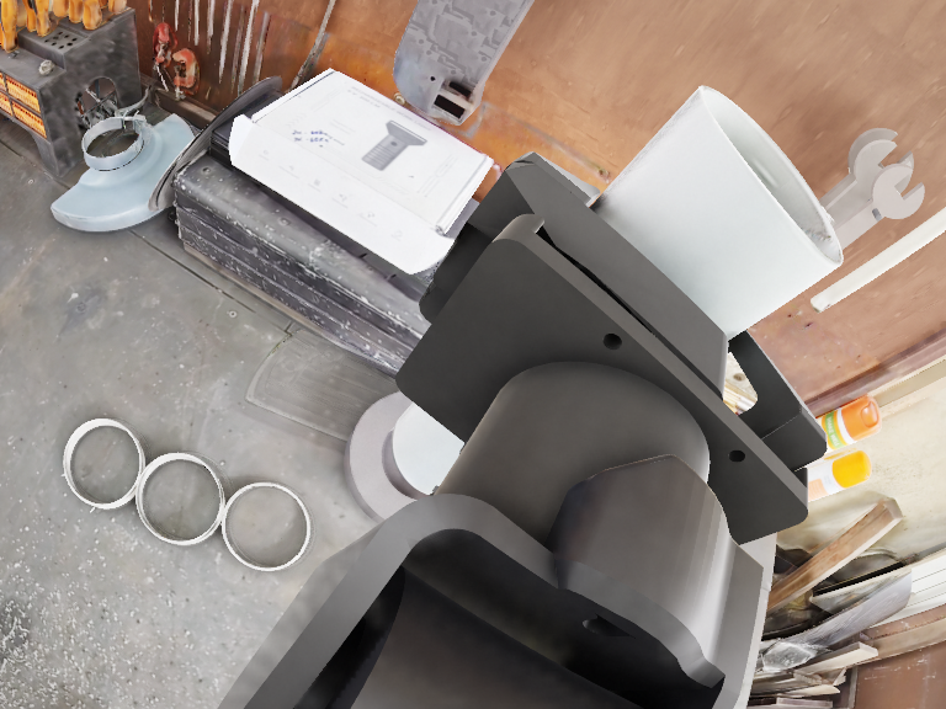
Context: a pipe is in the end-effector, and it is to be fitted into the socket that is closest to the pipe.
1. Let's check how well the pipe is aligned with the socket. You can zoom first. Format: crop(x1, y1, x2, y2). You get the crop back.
crop(300, 380, 510, 590)
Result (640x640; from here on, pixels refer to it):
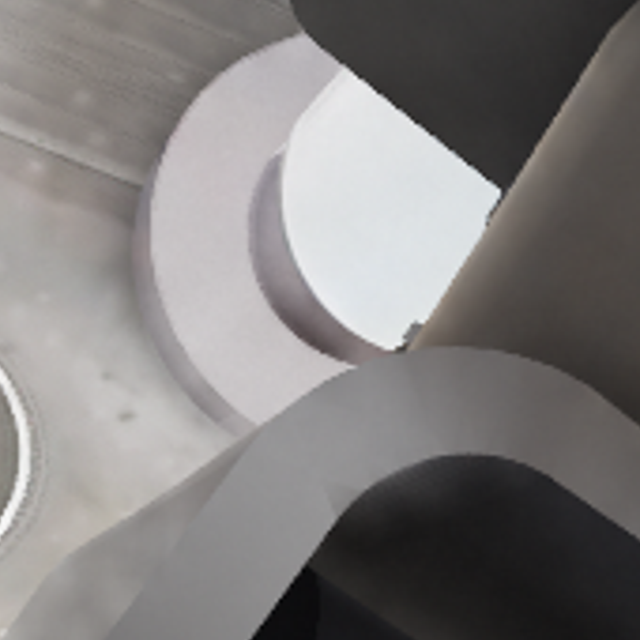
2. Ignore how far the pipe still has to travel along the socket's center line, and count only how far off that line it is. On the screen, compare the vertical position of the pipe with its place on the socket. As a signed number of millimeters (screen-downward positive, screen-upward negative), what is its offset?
+8 mm
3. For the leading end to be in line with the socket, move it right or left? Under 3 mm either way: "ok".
right
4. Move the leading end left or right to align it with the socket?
right
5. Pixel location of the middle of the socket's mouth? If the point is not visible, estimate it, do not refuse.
x=372, y=239
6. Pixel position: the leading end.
x=417, y=210
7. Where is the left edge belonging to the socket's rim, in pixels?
x=245, y=222
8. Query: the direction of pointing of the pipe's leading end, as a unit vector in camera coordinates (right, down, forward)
[-0.43, 0.45, 0.79]
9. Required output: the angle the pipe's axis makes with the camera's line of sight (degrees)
27.4°
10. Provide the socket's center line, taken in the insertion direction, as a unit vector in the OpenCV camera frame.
[-0.41, 0.42, 0.81]
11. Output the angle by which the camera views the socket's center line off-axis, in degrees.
23.1°
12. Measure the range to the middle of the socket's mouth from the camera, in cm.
43.2 cm
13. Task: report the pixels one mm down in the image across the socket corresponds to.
3.3
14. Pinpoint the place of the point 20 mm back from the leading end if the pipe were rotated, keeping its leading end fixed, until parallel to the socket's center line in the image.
x=446, y=189
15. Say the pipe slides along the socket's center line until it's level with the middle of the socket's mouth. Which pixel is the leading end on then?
x=343, y=262
